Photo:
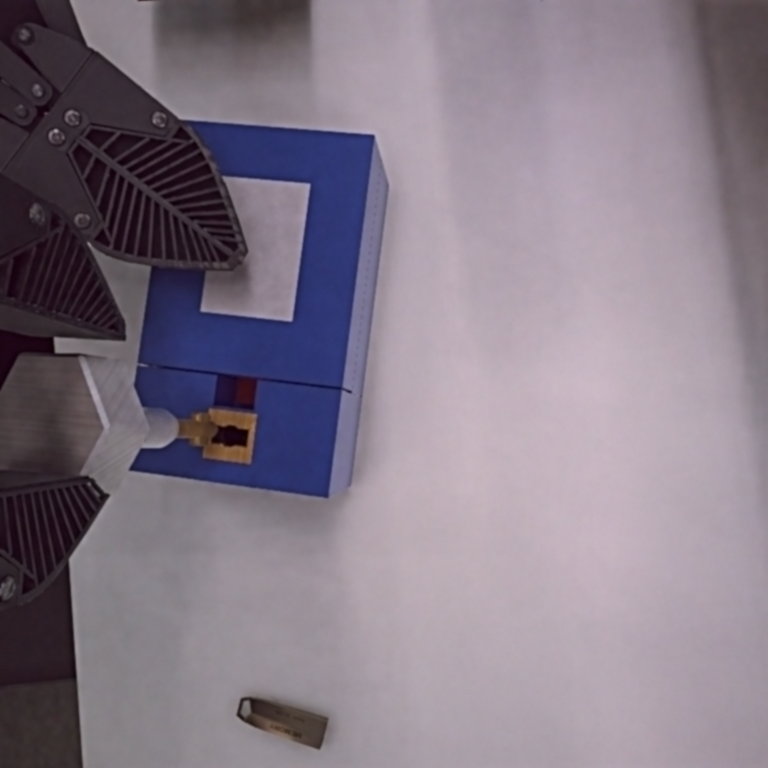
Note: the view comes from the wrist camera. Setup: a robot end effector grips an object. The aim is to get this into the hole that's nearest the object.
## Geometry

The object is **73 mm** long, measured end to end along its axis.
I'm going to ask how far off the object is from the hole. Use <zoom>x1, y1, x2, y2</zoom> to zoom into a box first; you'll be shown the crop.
<zoom>120, 370, 280, 530</zoom>
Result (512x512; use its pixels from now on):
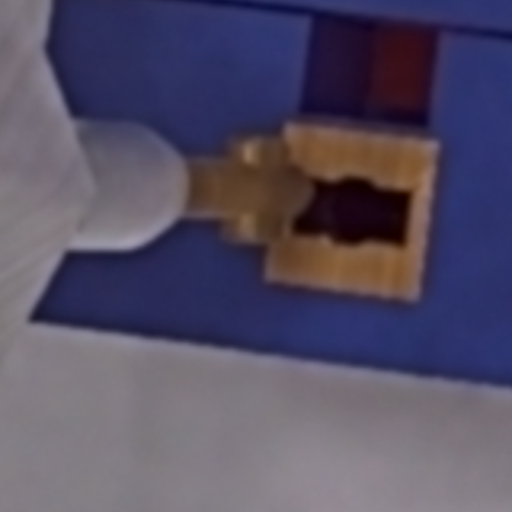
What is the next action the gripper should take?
Swing the object's tail end 15° to the near side, pivoting on its leading end. Move the object 2.3 mm toward the bottom of the picture and 2.9 mm to the near side. Then push it straight in.
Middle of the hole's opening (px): (350, 210)
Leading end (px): (302, 190)
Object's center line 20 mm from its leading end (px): (184, 187)
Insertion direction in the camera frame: [0.11, 0.07, 0.99]
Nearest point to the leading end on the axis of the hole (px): (328, 211)
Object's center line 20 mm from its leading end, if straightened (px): (232, 190)
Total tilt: 15°
